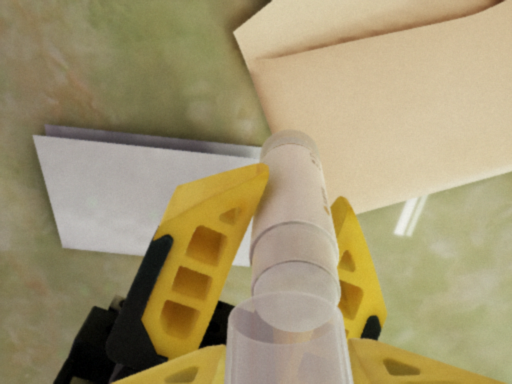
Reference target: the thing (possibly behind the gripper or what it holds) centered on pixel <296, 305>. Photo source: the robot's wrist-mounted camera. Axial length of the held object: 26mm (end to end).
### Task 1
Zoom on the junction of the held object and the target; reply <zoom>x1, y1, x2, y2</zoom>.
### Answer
<zoom>200, 154, 430, 384</zoom>
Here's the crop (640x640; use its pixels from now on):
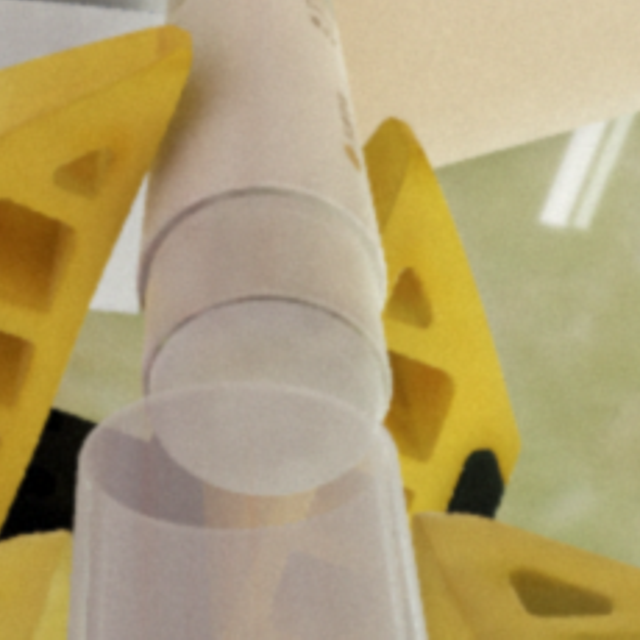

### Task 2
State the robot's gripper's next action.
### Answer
Tilt the held object's rear end 16.9° to the near side, pivoting on its leading end. Move the held object 3 mm right and 3 mm to the far side. Then push it straight on.

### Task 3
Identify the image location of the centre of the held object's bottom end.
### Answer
(236, 462)

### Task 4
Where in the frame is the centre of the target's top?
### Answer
(268, 421)

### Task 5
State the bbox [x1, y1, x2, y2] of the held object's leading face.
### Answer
[78, 377, 395, 532]

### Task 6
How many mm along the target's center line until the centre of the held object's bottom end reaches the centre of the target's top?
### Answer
7 mm

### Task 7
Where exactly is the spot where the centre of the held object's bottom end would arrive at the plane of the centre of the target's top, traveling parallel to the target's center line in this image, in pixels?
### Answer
(234, 399)

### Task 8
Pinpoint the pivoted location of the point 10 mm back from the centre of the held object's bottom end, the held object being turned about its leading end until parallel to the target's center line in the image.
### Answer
(240, 565)
